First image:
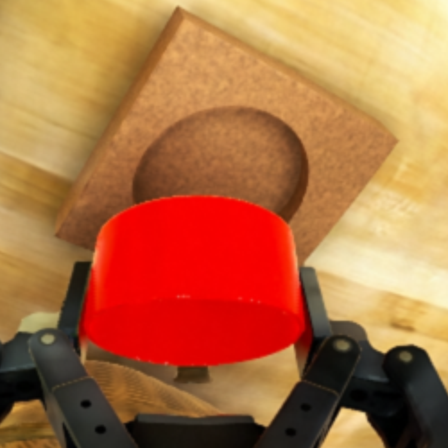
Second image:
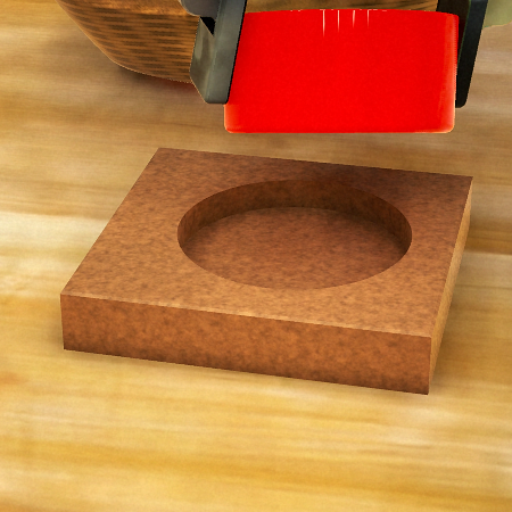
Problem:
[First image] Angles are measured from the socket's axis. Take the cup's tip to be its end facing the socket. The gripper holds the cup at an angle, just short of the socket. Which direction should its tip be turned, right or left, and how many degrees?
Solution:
Left, 13 degrees
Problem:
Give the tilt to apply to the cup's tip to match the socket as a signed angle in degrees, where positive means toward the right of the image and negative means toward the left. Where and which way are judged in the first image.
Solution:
-13°
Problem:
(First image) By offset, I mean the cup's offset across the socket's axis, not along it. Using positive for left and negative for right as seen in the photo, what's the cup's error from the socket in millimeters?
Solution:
+16.1 mm
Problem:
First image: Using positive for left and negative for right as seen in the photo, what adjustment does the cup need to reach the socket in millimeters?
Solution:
-16.1 mm
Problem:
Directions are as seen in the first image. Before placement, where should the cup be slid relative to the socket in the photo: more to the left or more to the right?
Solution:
It should be slid more to the right.
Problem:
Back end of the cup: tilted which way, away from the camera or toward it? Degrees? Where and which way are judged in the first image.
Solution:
Away from the camera, 21°
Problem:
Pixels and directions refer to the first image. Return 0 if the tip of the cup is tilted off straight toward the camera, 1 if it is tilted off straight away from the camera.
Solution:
0
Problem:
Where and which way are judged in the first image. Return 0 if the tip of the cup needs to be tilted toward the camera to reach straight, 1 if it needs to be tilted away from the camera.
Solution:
1
